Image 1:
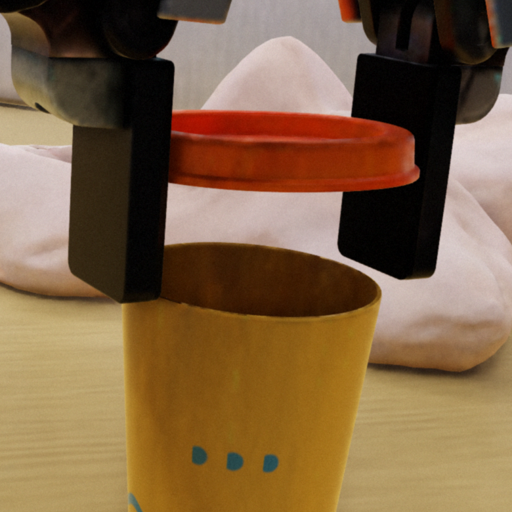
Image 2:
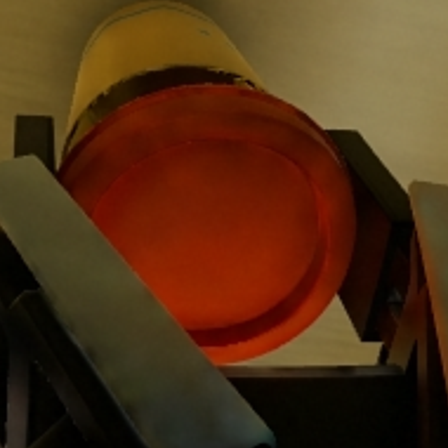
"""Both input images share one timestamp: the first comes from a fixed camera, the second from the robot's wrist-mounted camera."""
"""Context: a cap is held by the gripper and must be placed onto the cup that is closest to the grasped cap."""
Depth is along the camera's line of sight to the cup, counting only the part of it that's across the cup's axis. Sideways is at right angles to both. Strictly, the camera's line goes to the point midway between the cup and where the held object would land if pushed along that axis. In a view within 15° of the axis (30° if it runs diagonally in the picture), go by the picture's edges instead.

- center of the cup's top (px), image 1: [252, 277]
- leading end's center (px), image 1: [262, 170]
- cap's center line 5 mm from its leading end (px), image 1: [264, 140]
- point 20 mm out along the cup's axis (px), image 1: [264, 165]
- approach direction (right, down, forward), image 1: [-0.10, 0.93, 0.34]
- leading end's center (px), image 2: [200, 227]
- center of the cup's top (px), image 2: [184, 178]
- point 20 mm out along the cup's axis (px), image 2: [202, 227]
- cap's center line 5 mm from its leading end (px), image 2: [206, 243]
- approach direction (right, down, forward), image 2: [0.00, -0.34, 0.94]
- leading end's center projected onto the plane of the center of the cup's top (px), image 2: [183, 179]
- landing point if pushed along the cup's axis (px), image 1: [251, 276]
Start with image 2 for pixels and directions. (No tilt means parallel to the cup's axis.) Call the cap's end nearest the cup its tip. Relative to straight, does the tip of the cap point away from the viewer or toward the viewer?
toward
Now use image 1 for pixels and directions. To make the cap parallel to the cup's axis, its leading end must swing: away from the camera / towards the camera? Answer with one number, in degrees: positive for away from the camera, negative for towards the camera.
3
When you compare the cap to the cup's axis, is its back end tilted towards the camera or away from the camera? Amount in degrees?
away, 3 degrees
